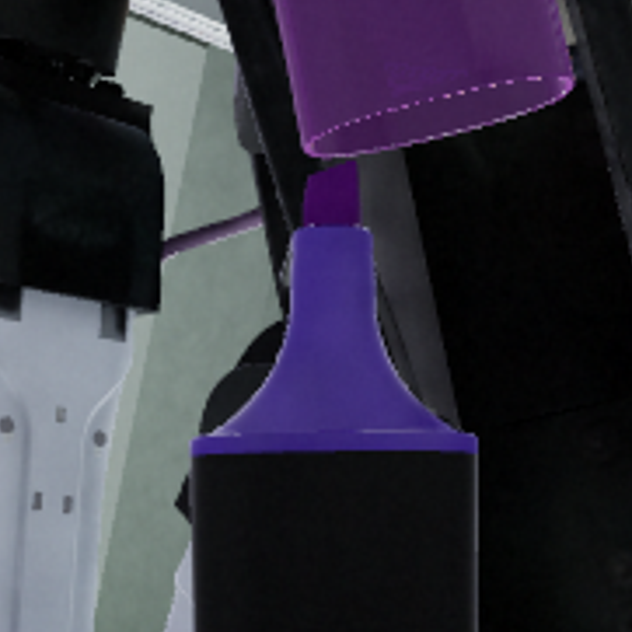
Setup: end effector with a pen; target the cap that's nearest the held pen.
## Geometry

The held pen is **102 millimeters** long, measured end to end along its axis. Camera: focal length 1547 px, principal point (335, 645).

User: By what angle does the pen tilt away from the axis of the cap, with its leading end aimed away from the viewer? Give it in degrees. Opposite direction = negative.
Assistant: 1.8
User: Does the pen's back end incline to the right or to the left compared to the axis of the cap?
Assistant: Left
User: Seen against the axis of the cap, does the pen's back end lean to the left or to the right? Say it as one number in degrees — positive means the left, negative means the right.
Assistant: 11.9
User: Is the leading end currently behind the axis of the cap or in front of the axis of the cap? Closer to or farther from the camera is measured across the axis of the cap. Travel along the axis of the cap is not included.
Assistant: In front
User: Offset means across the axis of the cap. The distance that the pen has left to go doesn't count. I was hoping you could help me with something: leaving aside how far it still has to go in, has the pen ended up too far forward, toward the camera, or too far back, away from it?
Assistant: forward
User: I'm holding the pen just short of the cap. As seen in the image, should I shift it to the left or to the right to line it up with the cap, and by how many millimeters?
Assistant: To the right, 11 mm
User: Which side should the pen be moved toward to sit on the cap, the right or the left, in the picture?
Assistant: right
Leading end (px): (333, 161)
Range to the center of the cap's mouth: 16.0 cm
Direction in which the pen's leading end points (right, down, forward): [-0.01, -1.00, -0.07]
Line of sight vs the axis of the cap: 76.9°
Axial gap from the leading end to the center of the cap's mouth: 3 mm
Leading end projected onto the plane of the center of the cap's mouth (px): (326, 129)
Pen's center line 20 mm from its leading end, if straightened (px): (378, 370)
